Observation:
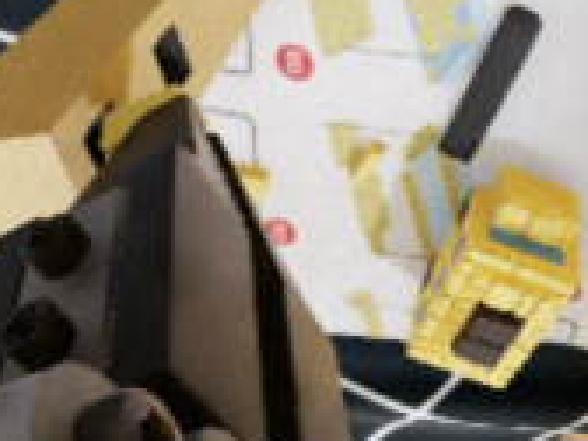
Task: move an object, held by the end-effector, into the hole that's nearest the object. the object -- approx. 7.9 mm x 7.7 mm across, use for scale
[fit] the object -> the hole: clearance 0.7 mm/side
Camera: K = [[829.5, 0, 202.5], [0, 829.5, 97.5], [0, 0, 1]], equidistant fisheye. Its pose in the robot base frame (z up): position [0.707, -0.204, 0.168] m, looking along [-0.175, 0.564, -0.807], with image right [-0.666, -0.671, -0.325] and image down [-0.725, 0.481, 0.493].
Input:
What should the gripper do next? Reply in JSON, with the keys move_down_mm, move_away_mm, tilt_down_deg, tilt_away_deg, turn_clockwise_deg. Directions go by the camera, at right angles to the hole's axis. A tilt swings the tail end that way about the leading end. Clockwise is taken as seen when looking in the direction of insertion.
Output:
{"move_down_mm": -0.8, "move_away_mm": 3.1, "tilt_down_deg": 14, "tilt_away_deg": -3, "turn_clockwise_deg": 16}

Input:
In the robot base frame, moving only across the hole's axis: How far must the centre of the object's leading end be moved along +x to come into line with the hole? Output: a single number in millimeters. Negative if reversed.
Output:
-0.8

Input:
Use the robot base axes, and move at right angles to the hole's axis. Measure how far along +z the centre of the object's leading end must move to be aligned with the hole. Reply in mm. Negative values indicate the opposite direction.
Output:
-3.1

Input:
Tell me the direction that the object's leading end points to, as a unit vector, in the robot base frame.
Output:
[0.24, 0.96, 0.15]

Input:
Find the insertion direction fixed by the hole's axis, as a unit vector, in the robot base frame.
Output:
[0.42, 0.91, 0.00]
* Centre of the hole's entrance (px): x=109, y=147
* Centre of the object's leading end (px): x=118, y=151
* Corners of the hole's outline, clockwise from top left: x=111, y=102, x=134, y=155, x=108, y=192, x=83, y=138
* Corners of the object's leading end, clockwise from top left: x=105, y=113, x=136, y=148, x=131, y=189, x=97, y=155
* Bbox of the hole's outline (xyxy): [83, 102, 134, 192]
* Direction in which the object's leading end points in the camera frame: [-0.85, 0.36, 0.37]
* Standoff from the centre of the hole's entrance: 3.2 mm
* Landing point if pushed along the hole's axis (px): x=98, y=153
